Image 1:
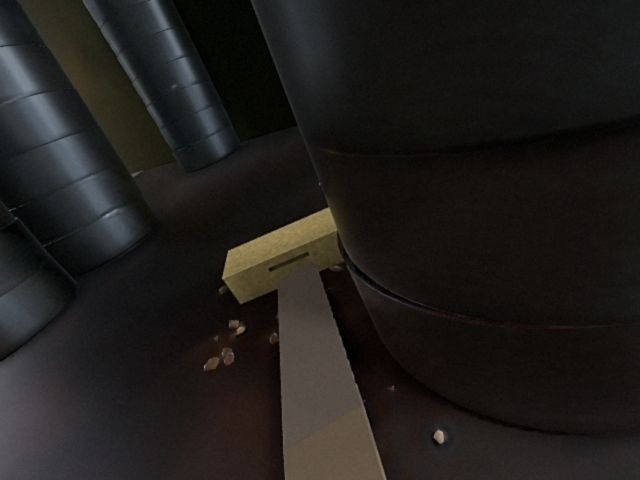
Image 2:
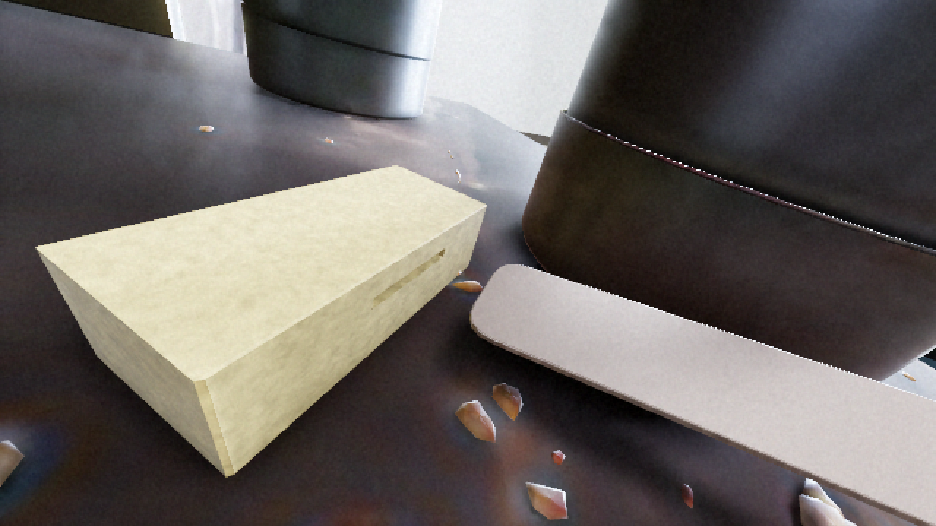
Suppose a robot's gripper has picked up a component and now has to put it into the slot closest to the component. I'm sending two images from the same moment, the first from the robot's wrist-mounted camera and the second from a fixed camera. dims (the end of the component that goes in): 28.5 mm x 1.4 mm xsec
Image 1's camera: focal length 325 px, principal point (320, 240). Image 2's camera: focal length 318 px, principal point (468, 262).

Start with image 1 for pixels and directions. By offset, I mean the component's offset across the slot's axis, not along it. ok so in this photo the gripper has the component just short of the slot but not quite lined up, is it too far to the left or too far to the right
too far to the right
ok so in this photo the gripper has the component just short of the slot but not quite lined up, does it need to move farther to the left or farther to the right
farther to the left
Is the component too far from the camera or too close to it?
Too close to the camera, by 3.8 mm.
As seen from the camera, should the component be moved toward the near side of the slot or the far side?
far
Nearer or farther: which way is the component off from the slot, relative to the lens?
Nearer
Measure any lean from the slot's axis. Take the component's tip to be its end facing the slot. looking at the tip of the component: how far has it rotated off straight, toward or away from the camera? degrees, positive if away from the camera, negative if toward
+7°
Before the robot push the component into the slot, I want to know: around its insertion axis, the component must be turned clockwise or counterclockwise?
Clockwise
